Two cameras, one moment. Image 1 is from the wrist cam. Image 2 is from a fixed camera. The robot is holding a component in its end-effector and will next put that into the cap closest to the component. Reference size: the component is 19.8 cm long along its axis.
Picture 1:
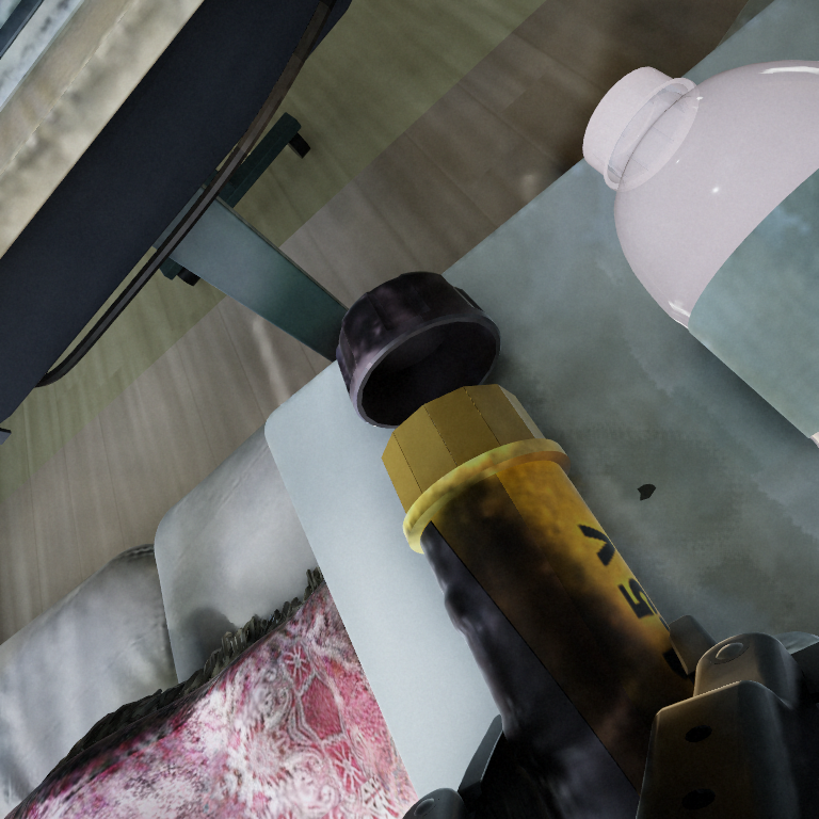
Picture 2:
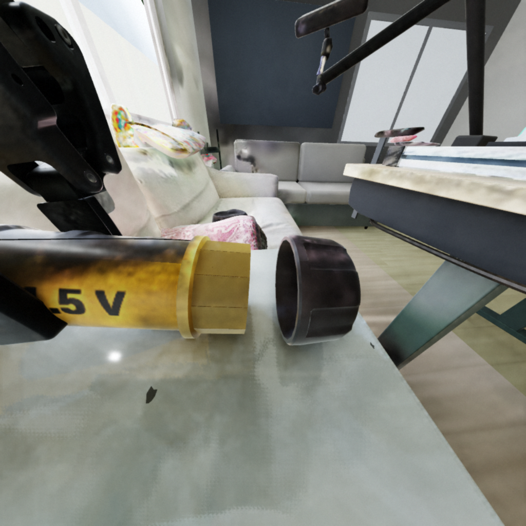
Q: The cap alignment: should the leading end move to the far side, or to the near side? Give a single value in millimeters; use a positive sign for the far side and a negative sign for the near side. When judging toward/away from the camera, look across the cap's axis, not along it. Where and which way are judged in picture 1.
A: -5.5

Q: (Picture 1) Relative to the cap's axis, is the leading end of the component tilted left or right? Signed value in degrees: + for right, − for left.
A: 1

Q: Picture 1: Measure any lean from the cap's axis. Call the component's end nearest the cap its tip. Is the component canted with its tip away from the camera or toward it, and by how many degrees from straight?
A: Tip away from the camera, 4°

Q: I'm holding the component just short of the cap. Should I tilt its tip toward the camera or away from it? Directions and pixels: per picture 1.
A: Toward the camera.
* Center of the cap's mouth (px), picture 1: (431, 378)
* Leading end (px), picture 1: (450, 436)
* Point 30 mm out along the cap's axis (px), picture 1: (477, 454)
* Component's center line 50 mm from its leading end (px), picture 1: (538, 589)
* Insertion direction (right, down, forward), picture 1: [-0.42, -0.76, 0.50]
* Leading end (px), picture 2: (247, 287)
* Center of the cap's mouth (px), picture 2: (283, 287)
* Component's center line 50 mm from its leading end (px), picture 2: (145, 282)
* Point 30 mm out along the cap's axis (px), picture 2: (222, 287)
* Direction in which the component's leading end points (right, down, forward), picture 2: [0.99, 0.07, 0.13]
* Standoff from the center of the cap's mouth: 18.3 mm
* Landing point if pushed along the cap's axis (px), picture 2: (280, 287)
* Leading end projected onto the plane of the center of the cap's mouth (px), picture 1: (425, 392)
